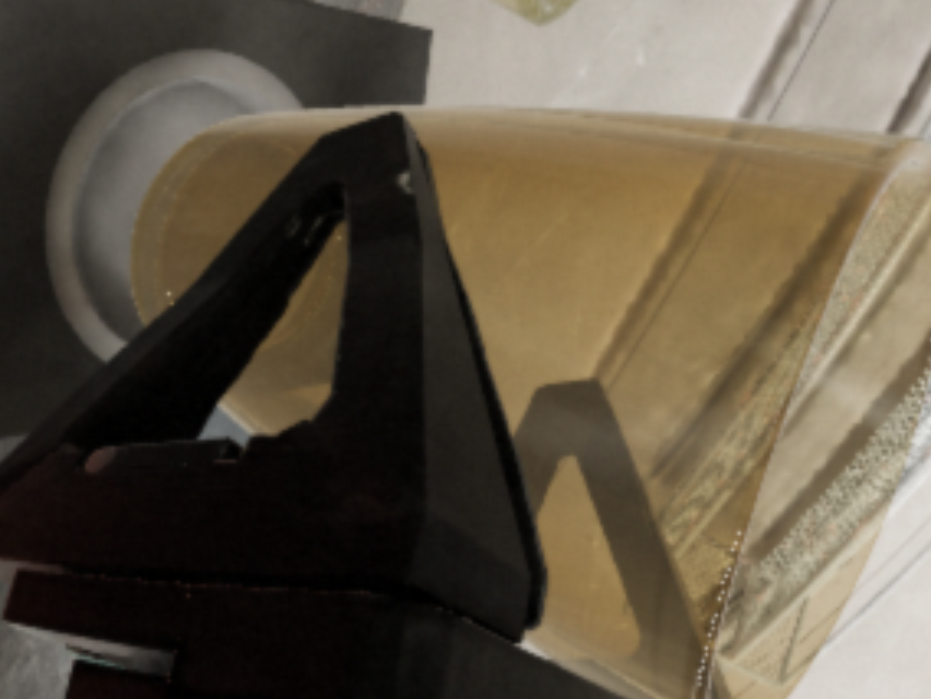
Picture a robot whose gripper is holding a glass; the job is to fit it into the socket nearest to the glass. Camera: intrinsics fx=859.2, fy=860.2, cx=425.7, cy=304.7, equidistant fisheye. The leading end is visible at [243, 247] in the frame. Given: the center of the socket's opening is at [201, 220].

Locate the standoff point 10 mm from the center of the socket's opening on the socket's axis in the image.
[225, 226]
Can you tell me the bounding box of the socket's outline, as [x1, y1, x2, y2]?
[71, 76, 310, 358]
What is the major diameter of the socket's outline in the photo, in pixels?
285 px
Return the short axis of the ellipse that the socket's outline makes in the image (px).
235 px
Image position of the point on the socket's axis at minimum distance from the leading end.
[212, 223]
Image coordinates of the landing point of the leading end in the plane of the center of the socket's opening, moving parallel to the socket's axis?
[231, 244]
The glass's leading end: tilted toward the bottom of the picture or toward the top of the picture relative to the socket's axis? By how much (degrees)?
Up, 2°
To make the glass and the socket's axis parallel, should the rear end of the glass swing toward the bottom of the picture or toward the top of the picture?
Up
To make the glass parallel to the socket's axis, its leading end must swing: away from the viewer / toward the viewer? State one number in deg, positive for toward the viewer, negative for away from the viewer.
1
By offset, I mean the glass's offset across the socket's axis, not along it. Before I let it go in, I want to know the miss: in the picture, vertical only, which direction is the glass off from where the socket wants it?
Down
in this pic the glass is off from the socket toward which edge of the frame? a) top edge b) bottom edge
b
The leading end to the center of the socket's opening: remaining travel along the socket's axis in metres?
0.005 m
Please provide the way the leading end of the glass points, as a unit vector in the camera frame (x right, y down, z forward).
[-0.71, -0.25, 0.66]
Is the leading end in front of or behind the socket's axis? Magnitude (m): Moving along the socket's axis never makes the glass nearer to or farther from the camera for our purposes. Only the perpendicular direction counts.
Behind, 0.010 m
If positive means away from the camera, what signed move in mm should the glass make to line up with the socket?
-10 mm
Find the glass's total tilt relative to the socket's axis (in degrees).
3°
